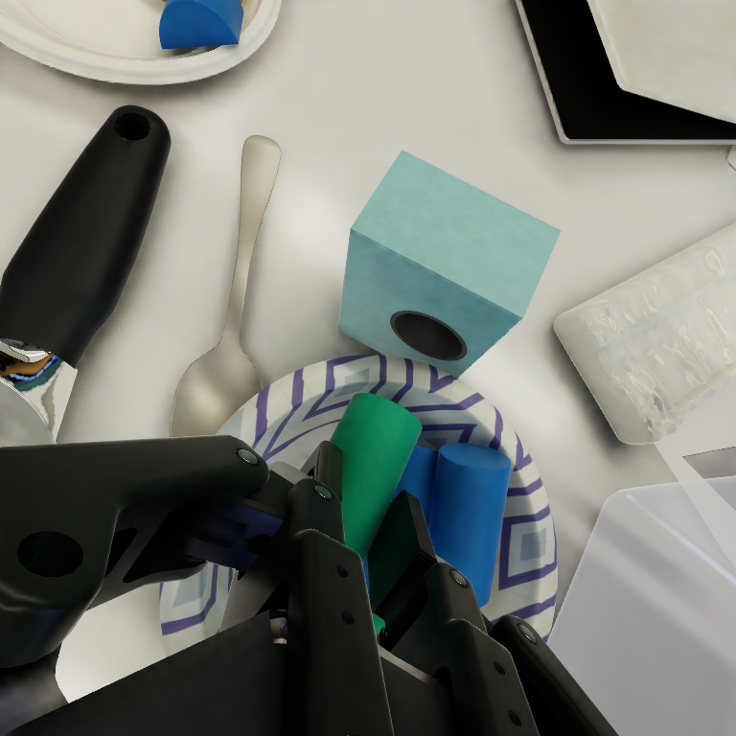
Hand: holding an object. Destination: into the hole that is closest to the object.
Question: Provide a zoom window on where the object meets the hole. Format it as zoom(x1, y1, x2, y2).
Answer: zoom(230, 290, 530, 590)
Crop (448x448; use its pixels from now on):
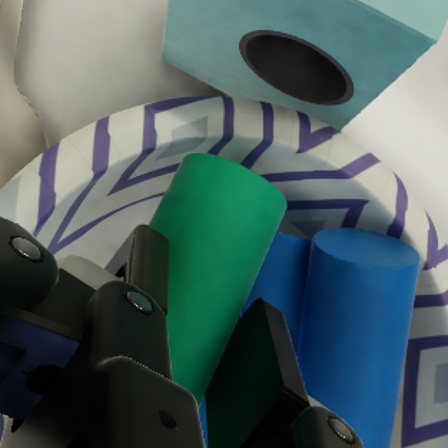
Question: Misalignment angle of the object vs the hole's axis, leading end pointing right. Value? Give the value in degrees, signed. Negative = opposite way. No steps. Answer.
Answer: -2
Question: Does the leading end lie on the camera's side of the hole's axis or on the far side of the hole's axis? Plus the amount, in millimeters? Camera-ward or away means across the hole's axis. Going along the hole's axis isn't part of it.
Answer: 0.1 mm to the far side
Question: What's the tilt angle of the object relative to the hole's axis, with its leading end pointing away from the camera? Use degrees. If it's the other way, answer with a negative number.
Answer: 3
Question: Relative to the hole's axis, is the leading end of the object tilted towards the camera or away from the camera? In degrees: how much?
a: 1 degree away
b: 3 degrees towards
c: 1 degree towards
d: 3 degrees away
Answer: d
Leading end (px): [234, 182]
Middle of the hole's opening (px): [294, 69]
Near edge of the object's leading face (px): [243, 165]
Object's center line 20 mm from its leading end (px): [199, 255]
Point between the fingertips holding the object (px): [184, 303]
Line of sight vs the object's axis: 71 degrees
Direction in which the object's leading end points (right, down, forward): [0.43, -0.82, 0.39]
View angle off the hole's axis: 63 degrees
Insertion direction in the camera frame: [0.46, -0.82, 0.33]
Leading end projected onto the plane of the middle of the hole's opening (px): [293, 69]
